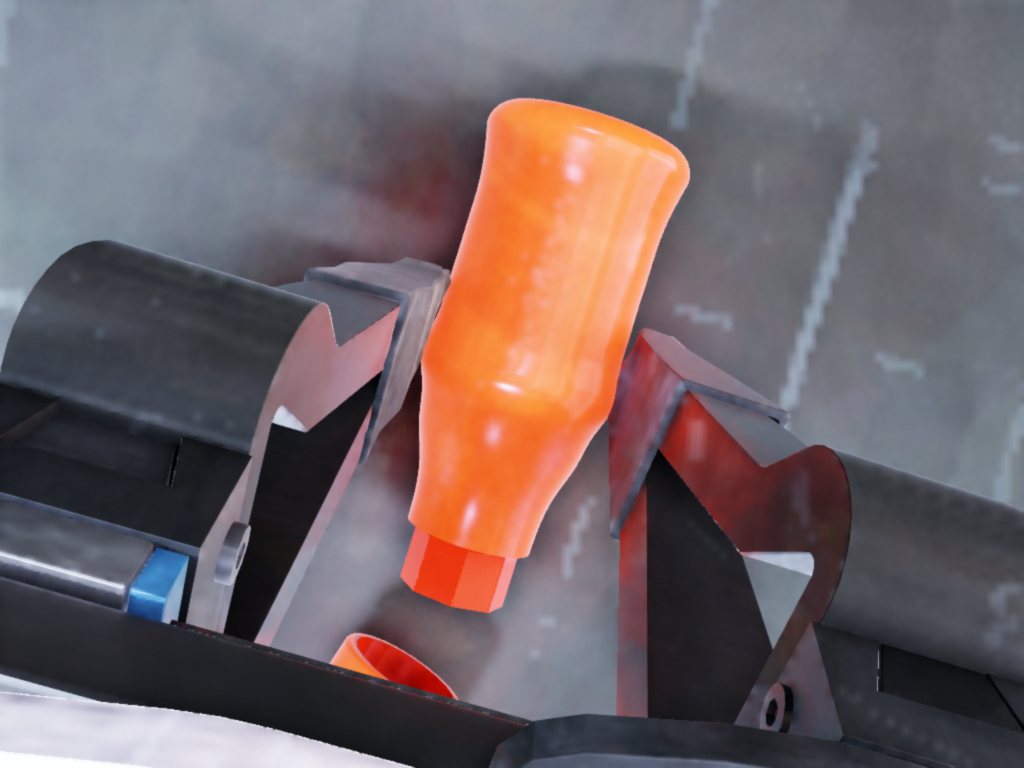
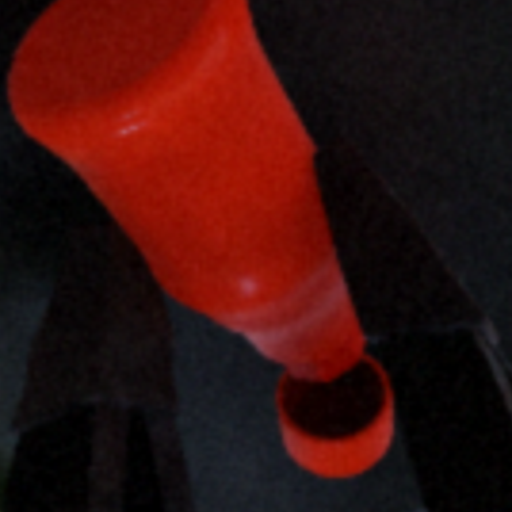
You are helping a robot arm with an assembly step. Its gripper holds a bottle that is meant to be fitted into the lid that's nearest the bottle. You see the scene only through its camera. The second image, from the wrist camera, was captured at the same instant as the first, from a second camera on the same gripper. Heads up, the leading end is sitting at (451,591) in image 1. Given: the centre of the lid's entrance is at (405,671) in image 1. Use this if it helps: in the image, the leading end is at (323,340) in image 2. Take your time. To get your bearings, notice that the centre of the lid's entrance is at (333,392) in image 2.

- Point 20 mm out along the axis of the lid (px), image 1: (479,558)
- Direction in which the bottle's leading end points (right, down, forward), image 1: [-0.30, 0.95, 0.07]
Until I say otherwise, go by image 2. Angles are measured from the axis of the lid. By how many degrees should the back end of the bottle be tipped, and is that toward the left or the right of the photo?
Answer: 16.2°, toward the right.
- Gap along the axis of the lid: 13.3 mm
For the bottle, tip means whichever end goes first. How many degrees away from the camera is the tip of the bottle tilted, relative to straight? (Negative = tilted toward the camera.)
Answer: 3.1°
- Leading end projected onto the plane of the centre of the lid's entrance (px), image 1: (402,666)
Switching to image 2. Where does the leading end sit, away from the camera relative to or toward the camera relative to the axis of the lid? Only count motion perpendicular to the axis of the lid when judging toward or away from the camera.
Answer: Away
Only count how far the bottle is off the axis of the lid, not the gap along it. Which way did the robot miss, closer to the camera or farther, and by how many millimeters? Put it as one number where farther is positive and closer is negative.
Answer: +1.4 mm
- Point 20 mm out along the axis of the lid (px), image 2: (325,322)
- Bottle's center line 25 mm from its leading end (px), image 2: (266,255)
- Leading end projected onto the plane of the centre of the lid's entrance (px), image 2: (328,386)
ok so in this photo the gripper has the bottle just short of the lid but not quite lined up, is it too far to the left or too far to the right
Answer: too far to the left
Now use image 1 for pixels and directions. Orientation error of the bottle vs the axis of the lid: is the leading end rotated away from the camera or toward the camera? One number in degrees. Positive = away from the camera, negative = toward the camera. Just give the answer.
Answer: +5.6
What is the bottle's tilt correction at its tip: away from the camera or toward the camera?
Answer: The tip needs 5.6° toward the camera.
